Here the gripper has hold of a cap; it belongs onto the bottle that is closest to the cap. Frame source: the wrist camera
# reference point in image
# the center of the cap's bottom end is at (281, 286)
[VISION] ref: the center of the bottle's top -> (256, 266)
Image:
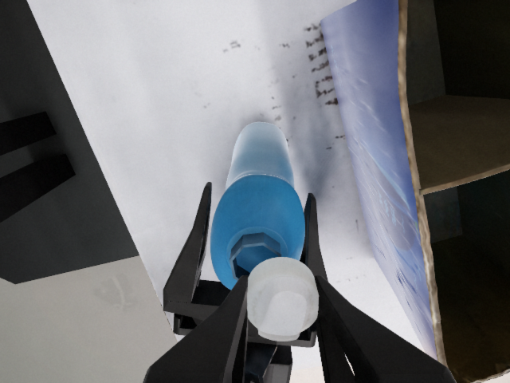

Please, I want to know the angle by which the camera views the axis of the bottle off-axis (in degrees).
33 deg
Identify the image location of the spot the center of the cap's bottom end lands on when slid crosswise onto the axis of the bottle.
(256, 277)
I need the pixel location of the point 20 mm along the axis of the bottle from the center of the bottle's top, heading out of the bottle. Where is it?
(255, 292)
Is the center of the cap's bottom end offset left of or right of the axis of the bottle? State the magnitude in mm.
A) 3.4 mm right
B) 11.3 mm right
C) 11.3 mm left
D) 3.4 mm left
B
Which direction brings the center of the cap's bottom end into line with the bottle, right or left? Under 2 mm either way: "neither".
left
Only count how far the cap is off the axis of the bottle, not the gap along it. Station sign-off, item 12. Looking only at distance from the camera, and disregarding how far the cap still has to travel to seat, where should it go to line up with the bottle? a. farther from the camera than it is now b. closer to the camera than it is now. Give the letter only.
b
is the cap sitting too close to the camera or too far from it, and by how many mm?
too far from the camera, 5.1 mm
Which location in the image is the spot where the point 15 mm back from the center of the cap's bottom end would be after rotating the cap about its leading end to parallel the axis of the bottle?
(282, 308)
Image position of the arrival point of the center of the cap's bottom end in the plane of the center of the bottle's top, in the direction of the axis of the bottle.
(280, 274)
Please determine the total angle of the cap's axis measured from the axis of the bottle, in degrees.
1 deg
